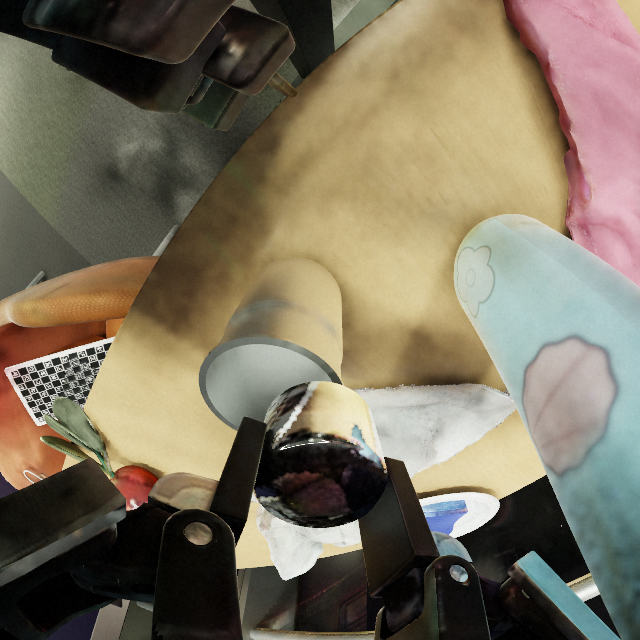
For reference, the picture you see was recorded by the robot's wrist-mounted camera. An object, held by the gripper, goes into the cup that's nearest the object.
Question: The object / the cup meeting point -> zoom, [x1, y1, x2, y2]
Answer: [60, 250, 430, 620]
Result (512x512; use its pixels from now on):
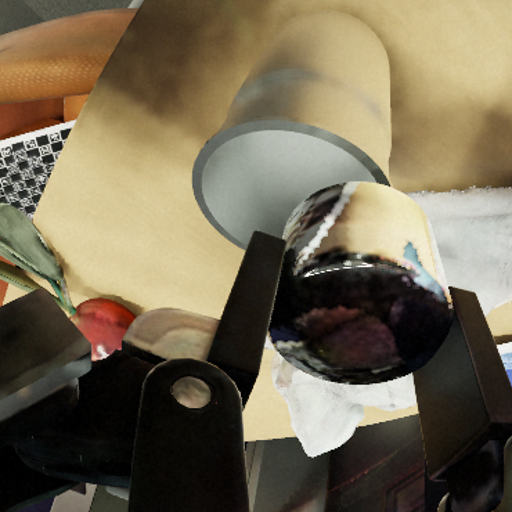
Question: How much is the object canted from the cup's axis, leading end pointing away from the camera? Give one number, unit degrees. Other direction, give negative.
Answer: 17
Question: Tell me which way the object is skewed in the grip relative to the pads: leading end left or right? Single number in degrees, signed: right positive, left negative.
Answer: 1
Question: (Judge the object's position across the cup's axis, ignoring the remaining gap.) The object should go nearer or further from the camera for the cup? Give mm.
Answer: Further, 4.0 mm.
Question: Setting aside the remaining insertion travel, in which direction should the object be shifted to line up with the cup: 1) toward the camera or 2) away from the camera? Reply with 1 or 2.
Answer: 2
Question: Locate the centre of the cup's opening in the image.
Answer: [290, 204]
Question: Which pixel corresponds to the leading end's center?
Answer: [358, 246]
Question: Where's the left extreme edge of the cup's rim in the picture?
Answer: [201, 185]
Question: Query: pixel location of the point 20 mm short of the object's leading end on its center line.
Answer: [357, 299]
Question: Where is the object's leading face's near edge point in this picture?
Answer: [372, 180]
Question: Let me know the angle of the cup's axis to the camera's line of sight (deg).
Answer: 48
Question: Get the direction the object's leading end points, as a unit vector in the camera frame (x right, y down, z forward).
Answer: [0.00, -0.27, 0.96]
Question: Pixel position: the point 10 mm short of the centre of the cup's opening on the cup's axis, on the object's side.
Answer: [283, 231]
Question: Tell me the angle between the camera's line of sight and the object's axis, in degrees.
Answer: 35
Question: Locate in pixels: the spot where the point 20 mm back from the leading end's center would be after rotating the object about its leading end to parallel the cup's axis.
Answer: [352, 315]
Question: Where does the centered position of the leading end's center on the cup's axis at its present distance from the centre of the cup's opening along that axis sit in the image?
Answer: [280, 242]
